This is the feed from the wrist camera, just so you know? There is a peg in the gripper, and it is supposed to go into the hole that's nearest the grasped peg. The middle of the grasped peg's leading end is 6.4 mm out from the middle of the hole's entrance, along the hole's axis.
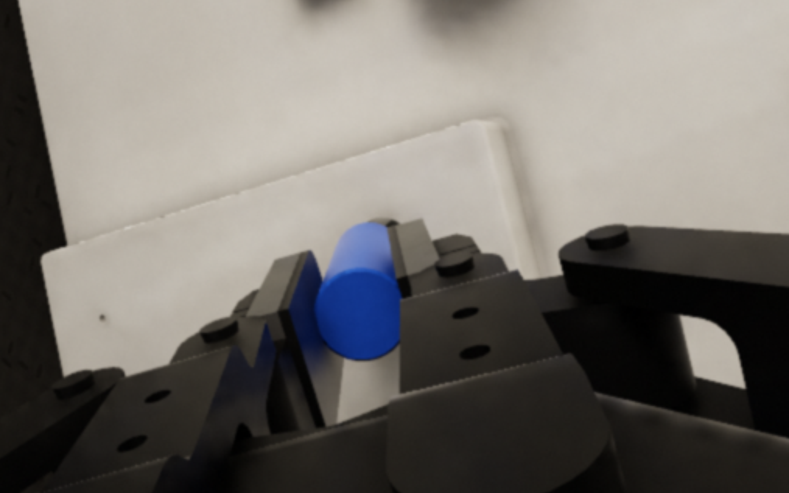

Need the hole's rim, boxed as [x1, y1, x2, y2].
[352, 218, 415, 290]
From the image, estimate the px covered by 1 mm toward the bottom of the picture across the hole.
4.3
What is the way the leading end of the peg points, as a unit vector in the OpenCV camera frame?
[0.05, -0.12, 0.99]
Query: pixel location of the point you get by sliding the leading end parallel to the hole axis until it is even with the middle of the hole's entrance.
x=382, y=253
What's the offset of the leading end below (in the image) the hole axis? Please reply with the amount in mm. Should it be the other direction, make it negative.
0
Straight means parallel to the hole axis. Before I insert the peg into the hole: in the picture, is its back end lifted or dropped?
Dropped
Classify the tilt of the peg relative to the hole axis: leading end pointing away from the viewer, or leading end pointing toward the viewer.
Away
